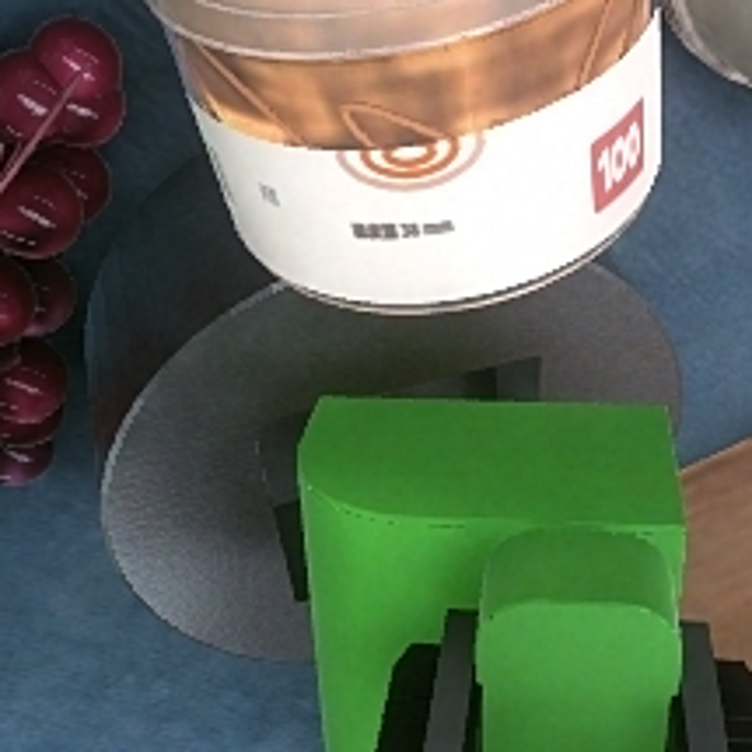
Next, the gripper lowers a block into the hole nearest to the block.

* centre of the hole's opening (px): (410, 487)
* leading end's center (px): (491, 545)
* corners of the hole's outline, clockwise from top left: (250, 424), (540, 354), (538, 538), (295, 603)
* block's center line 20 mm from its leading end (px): (483, 610)
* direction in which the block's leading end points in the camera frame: [0.10, -0.46, 0.88]
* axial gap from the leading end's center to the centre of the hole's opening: 4.04 cm
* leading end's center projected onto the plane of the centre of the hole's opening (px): (432, 403)

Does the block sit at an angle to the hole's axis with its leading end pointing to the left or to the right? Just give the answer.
right

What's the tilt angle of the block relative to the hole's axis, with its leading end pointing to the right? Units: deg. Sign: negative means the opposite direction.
17

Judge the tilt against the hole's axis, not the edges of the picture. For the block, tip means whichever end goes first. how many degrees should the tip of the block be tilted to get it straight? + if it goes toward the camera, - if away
+23°

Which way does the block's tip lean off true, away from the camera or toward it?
Away

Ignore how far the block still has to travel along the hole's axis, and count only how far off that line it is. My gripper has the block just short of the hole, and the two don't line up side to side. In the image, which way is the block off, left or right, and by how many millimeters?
Right, 11.4 mm

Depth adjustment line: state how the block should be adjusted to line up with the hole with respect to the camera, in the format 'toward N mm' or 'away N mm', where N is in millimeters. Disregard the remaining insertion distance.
away 23.0 mm

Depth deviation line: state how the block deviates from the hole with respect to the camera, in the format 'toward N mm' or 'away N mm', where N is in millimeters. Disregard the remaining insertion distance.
toward 23.0 mm

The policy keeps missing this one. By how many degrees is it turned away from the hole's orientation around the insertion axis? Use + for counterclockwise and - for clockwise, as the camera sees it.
-3°

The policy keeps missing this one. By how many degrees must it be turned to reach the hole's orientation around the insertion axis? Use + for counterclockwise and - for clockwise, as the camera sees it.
3°
